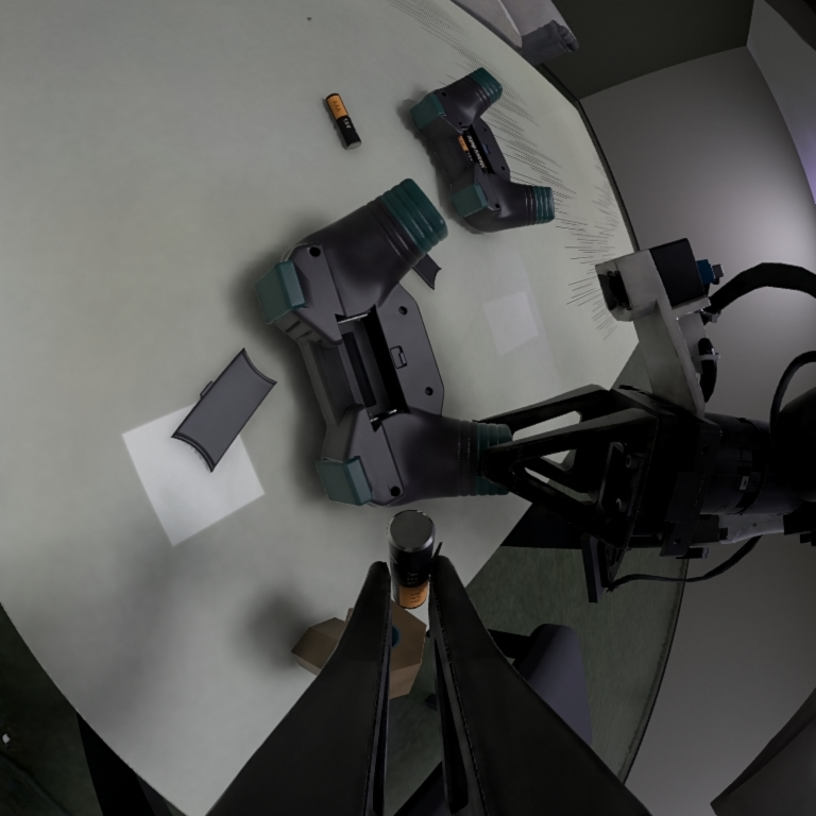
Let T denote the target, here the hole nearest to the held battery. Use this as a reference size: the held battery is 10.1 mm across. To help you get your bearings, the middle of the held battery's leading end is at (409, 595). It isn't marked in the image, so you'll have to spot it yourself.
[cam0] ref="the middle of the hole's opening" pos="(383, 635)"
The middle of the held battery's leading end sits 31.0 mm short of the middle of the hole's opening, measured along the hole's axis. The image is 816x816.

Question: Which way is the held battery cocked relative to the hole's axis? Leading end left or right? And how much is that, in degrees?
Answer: Right, 5 degrees

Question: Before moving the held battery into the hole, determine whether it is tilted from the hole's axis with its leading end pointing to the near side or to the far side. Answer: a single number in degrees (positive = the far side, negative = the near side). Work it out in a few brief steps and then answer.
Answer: If it were straight, the held battery would be seen about 35° from end-on
It's seen about 18° from end-on
Its tail end leans 35 - 18 = 17° to the near side, so its leading end points to the far side
Final answer: +17
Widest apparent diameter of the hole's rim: 30 px
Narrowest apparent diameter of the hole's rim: 25 px
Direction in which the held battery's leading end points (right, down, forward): [0.00, 0.69, 0.72]
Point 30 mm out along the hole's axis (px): (393, 589)
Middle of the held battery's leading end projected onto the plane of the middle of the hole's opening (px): (397, 642)
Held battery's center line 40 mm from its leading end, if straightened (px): (434, 498)
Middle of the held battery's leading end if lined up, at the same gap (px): (393, 587)
